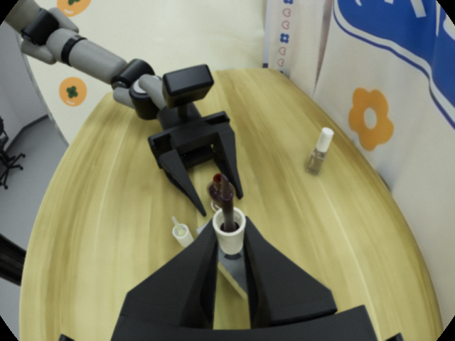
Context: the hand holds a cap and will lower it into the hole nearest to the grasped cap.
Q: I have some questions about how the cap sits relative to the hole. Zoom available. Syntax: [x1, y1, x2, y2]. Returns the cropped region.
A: [190, 180, 290, 280]
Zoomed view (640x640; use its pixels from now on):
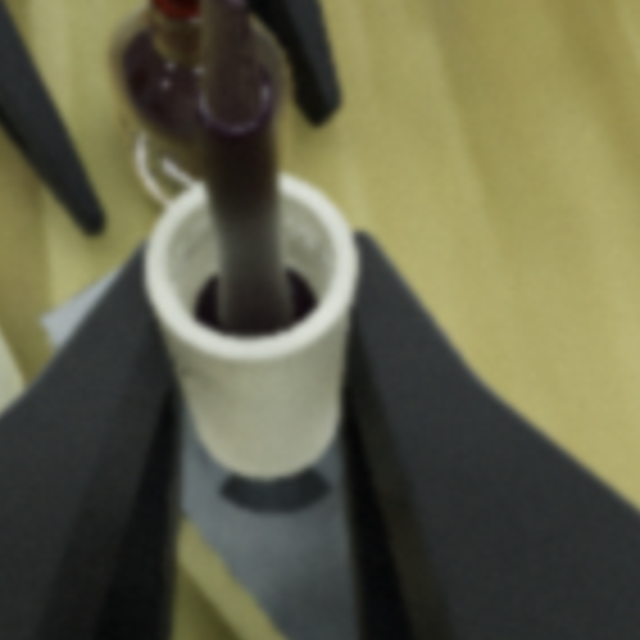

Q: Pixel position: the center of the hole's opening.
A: [273, 442]

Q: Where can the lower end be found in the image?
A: [266, 411]

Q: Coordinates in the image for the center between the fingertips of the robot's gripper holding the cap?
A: [258, 280]

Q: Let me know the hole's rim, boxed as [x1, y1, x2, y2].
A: [197, 373, 350, 514]

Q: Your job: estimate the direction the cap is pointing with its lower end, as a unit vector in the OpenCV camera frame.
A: [0.05, 0.64, 0.76]

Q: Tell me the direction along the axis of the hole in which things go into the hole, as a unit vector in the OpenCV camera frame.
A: [0.03, 0.66, 0.75]

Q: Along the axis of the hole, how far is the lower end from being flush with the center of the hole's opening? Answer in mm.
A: 6.0 mm

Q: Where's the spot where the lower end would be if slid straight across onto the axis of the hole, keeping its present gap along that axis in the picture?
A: [273, 426]

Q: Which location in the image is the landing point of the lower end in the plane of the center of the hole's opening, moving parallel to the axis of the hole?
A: [267, 428]

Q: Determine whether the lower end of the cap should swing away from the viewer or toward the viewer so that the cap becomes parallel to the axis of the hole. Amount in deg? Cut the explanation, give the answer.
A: toward, 1°

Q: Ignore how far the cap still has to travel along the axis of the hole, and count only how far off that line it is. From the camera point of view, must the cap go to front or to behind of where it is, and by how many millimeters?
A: To front, 1.8 mm

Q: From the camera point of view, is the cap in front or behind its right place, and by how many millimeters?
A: Behind, 1.8 mm

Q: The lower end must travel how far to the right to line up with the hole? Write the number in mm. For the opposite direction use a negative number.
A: 0.7

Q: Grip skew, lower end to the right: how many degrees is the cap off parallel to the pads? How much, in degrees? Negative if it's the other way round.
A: 1
